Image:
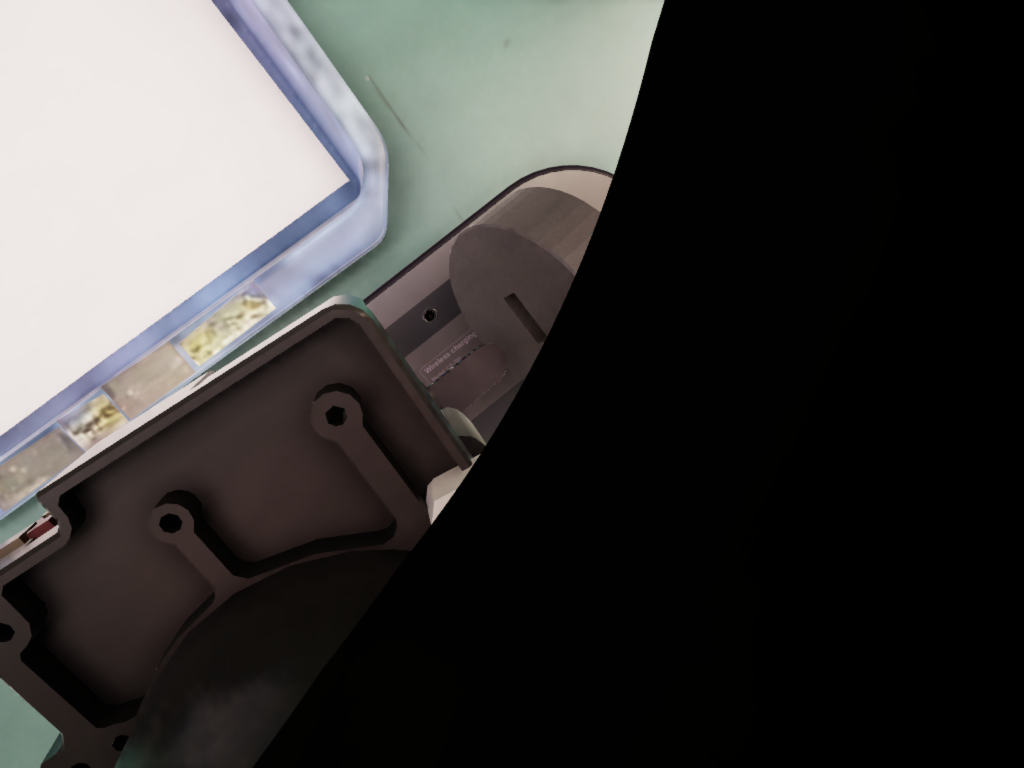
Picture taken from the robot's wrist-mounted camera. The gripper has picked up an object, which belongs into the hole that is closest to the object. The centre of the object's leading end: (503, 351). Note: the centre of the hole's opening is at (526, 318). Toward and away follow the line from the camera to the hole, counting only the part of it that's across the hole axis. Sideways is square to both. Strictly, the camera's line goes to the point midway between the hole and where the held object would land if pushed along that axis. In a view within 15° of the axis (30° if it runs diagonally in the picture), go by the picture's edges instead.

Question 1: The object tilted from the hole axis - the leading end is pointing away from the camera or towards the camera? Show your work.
If it were straight, the object would be seen about 61° from end-on
It's seen about 66° from end-on
Its tail end leans 66 - 61 = 5° away from the camera, so its leading end points towards the camera
Answer: Towards

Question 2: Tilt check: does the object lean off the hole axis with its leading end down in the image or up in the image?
Down

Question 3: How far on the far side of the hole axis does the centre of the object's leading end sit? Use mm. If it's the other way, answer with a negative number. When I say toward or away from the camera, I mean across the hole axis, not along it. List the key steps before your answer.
Leading end at (503, 351), hole at (526, 318)
Gap along the axis ≈ 7.1 mm
Pushed straight in, it lands at (517, 338)
Its miss has a component of 19.7 px away from the camera
Scale that way ≈ 1.72 px/mm
Offset = 19.7 / 1.72 = 11.5 mm
Answer: 11.5

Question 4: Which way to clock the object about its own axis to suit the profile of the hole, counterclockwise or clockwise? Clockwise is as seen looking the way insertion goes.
Counterclockwise
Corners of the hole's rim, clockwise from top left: (503, 298), (513, 292), (549, 339), (538, 343)
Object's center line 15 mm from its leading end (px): (467, 380)
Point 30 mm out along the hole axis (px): (459, 381)
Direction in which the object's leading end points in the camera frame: [0.70, -0.60, 0.39]
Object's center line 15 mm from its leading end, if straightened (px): (471, 382)
